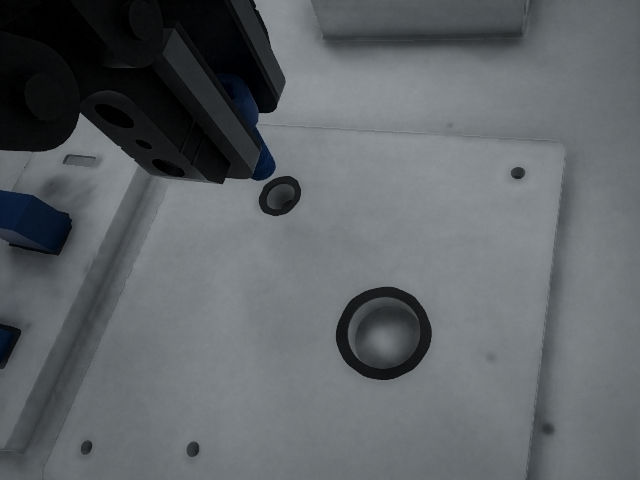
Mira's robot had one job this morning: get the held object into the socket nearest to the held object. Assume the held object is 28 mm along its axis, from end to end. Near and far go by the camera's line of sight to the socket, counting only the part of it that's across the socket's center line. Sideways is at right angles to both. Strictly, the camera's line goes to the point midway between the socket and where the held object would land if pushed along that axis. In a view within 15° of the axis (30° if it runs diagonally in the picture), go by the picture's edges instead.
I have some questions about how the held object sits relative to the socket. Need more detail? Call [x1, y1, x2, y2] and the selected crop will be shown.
[220, 140, 330, 250]
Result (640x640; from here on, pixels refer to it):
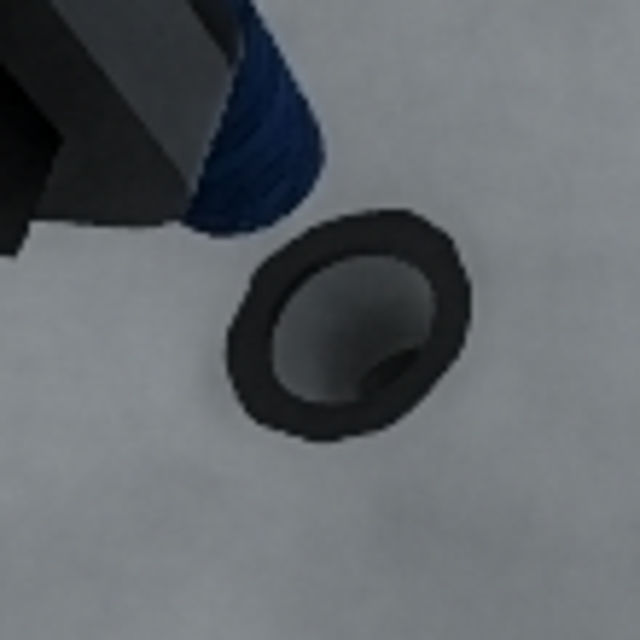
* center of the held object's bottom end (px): [235, 162]
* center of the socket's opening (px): [348, 324]
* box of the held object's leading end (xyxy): [148, 84, 324, 242]
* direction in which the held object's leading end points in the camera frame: [0.20, 0.40, 0.90]
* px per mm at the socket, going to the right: 20.6
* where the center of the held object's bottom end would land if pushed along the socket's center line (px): [347, 317]
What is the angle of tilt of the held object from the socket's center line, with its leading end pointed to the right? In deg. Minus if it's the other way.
-4
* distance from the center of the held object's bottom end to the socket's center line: 0.4 mm
